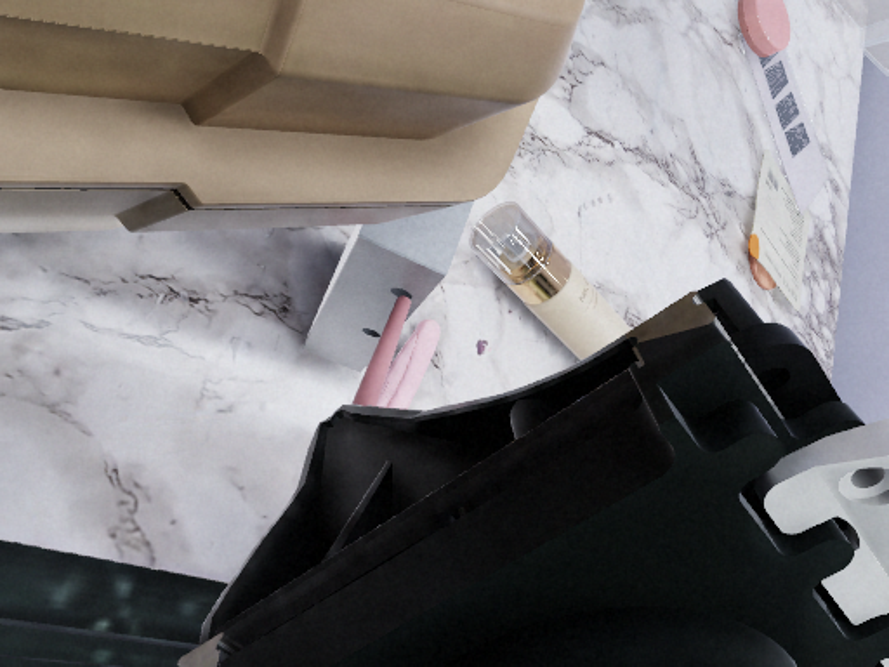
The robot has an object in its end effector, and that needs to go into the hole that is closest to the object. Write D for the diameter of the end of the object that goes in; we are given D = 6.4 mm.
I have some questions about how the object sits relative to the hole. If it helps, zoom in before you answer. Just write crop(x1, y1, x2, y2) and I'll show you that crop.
crop(300, 210, 480, 390)
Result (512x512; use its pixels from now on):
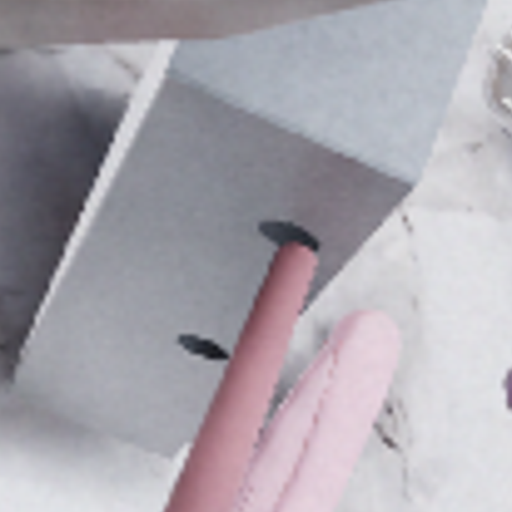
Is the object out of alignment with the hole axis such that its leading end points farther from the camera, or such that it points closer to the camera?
Farther
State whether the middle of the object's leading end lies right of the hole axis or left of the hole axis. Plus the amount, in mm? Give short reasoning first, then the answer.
Leading end at (297, 255), hole at (289, 236)
Gap along the axis ≈ 3.0 mm
Pushed straight in, it lands at (306, 232)
Its miss has a component of 14.5 px right
Scale that way ≈ 9.11 px/mm
Offset = 14.5 / 9.11 = 1.6 mm
=> 1.6 mm right
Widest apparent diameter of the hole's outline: 66 px
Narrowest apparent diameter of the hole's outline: 25 px
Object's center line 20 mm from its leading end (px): (249, 378)
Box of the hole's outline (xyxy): [258, 219, 320, 253]
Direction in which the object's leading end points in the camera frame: [0.21, -0.67, 0.72]
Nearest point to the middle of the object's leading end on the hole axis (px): (280, 259)
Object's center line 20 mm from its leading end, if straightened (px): (233, 417)
